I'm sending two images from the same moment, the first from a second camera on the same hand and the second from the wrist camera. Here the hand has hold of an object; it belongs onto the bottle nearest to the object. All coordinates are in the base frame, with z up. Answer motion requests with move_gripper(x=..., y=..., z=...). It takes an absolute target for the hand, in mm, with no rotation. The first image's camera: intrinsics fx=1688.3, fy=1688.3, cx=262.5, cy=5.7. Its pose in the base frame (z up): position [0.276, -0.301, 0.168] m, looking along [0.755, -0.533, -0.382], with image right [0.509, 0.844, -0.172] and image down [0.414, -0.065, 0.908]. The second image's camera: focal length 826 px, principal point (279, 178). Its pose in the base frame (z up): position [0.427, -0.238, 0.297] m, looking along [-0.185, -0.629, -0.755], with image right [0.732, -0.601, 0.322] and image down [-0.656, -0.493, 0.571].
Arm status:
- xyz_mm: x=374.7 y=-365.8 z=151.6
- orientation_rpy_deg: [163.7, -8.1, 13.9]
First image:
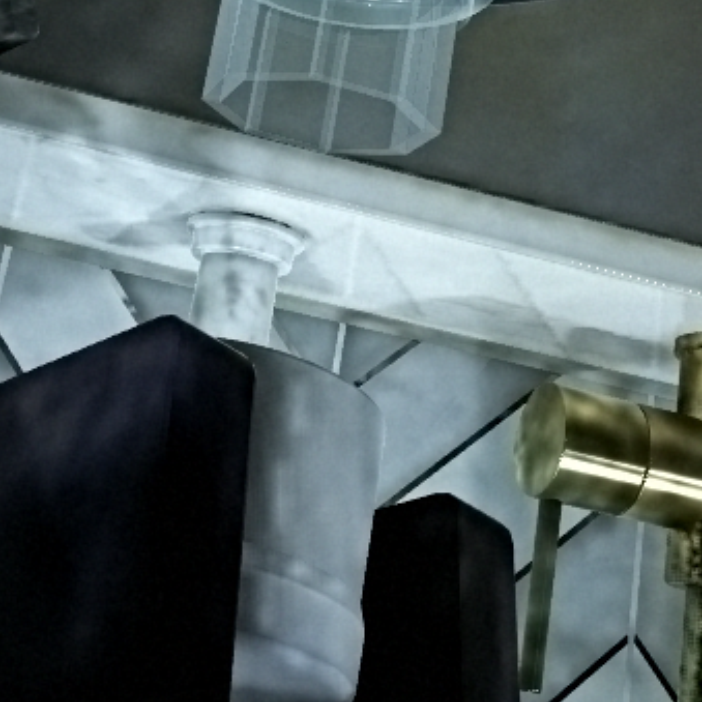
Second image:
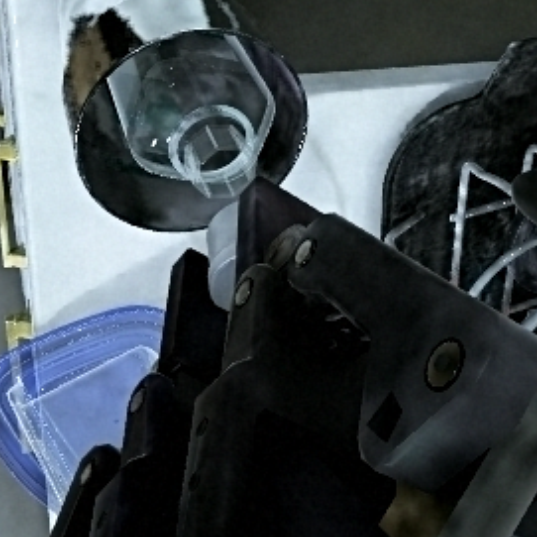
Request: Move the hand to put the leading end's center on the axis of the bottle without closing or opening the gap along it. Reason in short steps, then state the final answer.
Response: Now at x=374.7 y=-365.8 z=151.6
Move by x=1.5 y=3.0 z=0.0
x: 374.7 + 1.5 = 376.2
y: -365.8 + 3.0 = -362.8
z: 151.6 + 0.0 = 151.6
Answer: move_gripper(x=376.2, y=-362.8, z=151.6)
